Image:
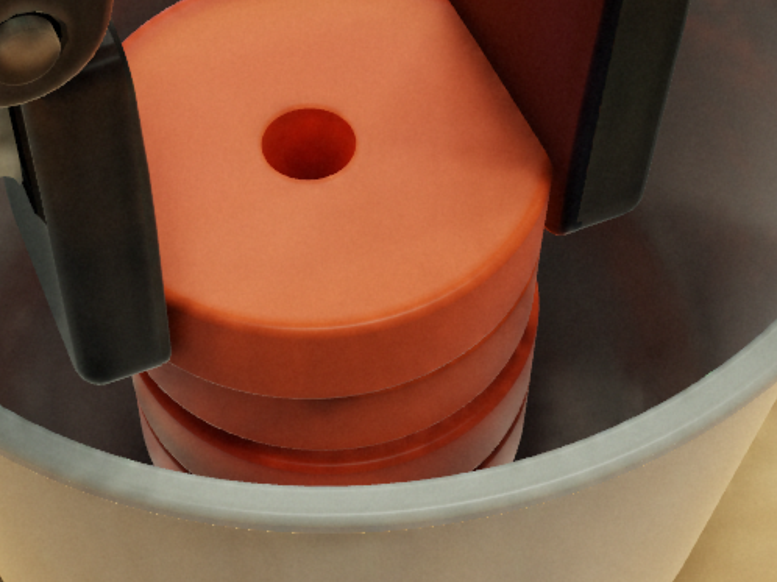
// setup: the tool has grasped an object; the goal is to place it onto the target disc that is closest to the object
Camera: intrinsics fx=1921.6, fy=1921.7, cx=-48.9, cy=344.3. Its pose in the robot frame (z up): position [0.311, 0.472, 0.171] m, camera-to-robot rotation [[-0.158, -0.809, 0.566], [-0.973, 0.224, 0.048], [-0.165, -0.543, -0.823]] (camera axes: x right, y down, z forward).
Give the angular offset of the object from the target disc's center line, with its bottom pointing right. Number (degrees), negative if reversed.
-1

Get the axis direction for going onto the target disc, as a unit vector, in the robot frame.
[0.00, 0.00, -1.00]

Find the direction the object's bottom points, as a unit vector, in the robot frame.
[-0.02, 0.02, -1.00]

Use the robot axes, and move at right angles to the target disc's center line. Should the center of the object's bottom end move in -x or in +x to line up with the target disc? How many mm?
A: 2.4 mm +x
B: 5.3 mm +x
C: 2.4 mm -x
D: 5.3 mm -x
B

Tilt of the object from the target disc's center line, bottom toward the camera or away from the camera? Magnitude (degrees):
toward, 1°

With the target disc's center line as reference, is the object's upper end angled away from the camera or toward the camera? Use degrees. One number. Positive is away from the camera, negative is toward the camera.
1

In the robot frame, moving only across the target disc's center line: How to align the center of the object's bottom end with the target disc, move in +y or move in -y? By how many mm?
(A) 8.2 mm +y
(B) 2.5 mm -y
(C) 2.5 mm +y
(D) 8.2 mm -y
B

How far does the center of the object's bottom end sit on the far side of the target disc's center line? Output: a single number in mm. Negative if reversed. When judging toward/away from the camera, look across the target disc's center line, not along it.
-5.8

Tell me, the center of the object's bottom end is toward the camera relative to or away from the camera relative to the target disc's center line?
toward
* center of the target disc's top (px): [319, 212]
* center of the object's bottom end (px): [306, 214]
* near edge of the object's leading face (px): [309, 406]
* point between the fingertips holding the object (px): [313, 217]
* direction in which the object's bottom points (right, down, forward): [0.15, 0.56, 0.81]
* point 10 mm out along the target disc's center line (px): [318, 140]
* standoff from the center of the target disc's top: 7.5 mm
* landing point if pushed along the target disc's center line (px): [307, 267]
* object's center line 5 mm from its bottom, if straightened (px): [305, 177]
